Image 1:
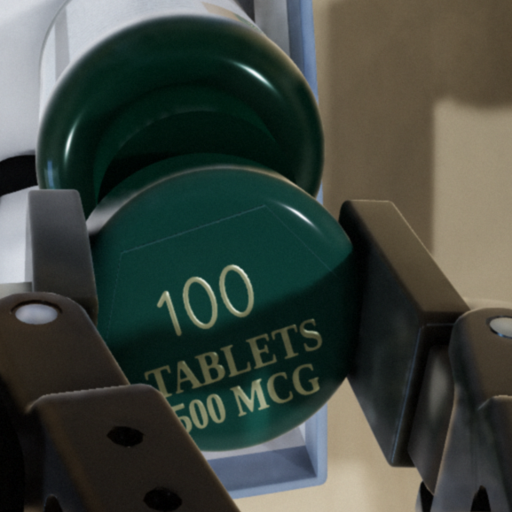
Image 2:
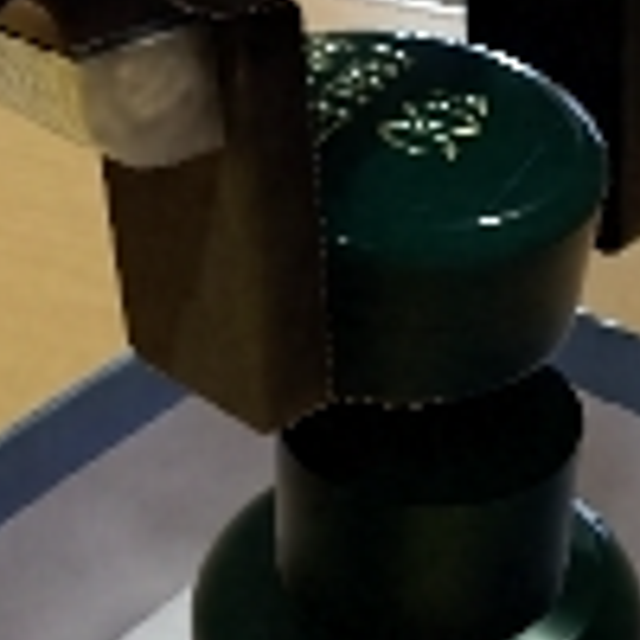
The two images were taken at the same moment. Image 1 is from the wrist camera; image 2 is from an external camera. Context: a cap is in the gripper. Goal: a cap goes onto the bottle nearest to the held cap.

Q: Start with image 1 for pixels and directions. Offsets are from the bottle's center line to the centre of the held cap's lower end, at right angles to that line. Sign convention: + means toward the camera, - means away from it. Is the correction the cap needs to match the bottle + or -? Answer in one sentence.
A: The correction is +.

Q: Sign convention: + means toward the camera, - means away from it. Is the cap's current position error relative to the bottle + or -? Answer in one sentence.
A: The error is -.

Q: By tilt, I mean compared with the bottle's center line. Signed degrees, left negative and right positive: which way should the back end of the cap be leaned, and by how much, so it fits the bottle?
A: -4°

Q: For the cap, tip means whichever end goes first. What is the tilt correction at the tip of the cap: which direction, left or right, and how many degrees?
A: Right, 4°

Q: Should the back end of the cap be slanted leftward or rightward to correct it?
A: It should be slanted leftward.

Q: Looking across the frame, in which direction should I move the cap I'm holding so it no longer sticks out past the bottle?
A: To the right.

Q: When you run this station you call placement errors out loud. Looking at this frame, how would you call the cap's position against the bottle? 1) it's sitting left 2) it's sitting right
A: 1

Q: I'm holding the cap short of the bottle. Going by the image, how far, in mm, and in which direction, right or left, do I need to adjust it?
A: 3.0 mm, right

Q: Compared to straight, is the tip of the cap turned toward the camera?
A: No
